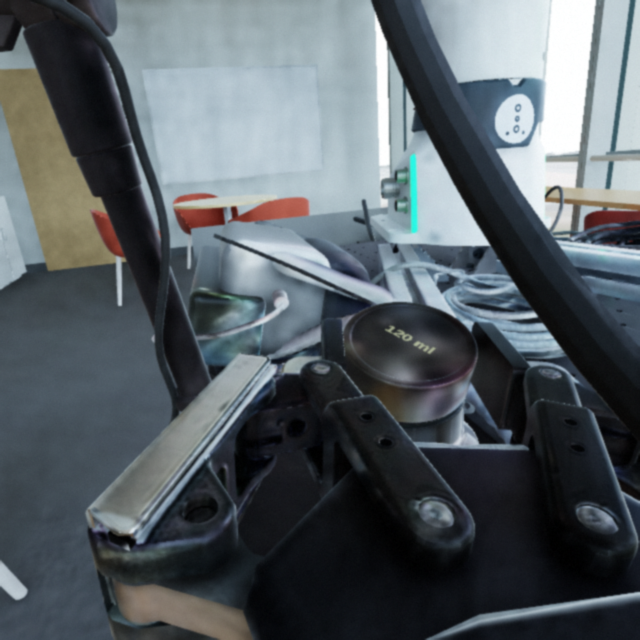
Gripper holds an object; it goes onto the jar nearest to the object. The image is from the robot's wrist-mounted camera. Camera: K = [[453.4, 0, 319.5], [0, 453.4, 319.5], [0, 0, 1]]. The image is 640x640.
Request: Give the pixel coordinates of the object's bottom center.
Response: [403, 373]

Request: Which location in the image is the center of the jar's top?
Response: [402, 393]

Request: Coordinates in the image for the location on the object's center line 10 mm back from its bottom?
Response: [407, 352]

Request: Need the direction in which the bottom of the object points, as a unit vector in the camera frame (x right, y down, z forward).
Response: [-0.03, 0.81, 0.58]

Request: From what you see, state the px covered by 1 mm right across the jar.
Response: 2.6

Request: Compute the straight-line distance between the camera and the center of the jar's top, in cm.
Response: 17.9 cm

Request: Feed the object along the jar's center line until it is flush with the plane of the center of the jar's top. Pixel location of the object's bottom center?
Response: [403, 394]

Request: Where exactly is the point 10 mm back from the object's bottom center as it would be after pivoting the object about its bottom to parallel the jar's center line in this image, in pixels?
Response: [403, 348]

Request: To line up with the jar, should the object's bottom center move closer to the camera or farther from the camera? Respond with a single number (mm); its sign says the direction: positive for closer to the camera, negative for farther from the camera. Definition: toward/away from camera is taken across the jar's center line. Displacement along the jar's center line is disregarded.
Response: -0.8

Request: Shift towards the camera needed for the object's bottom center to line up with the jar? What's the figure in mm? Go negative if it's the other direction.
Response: -0.8

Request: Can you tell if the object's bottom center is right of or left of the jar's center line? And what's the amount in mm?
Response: 0.3 mm right

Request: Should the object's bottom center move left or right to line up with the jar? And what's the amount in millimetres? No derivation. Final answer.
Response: 0.3 mm left

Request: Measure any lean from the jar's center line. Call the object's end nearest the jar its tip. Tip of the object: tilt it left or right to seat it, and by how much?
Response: Right by 8°

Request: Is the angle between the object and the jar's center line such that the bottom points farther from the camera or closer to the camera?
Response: Farther
